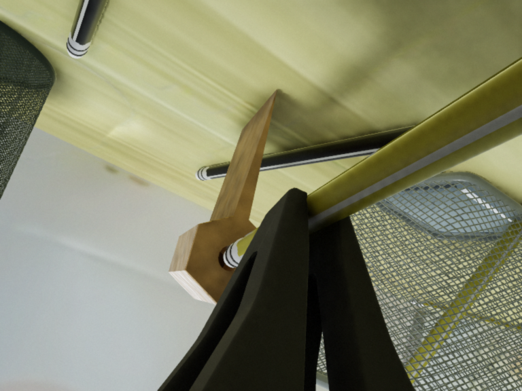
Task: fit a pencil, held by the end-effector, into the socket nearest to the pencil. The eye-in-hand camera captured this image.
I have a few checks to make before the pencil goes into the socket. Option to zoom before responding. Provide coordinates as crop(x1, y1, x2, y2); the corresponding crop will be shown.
crop(180, 200, 280, 300)
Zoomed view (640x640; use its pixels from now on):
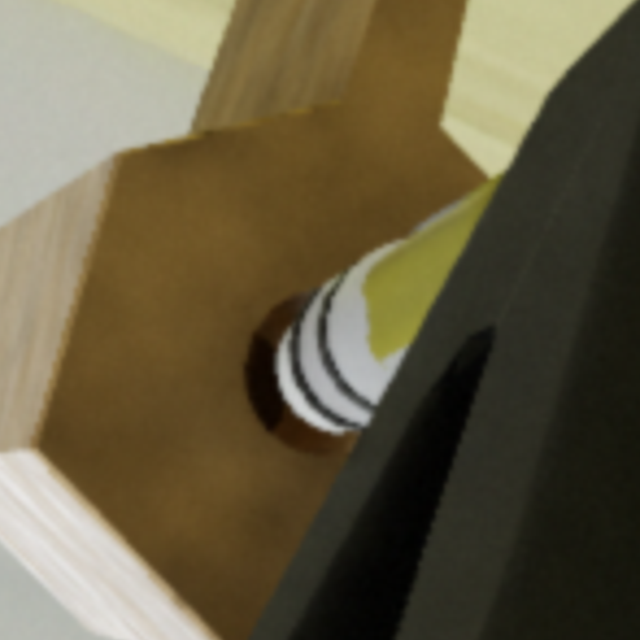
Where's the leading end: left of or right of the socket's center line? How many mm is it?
0 mm
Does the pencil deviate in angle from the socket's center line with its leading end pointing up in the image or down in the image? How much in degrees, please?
6.6° down
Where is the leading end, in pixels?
(336, 369)
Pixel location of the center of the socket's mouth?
(327, 372)
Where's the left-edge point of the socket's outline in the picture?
(244, 371)
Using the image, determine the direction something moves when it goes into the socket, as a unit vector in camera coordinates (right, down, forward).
[-0.28, 0.16, 0.95]
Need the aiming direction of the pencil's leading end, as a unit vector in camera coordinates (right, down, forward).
[-0.33, 0.27, 0.90]
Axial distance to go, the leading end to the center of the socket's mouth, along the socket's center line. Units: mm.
Unclear from nearly end-on: about 0 to 13 mm. A look from the side would settle it.
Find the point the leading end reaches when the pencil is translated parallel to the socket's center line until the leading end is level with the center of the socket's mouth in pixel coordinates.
(327, 370)
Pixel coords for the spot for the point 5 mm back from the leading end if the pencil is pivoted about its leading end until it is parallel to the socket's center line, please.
(359, 365)
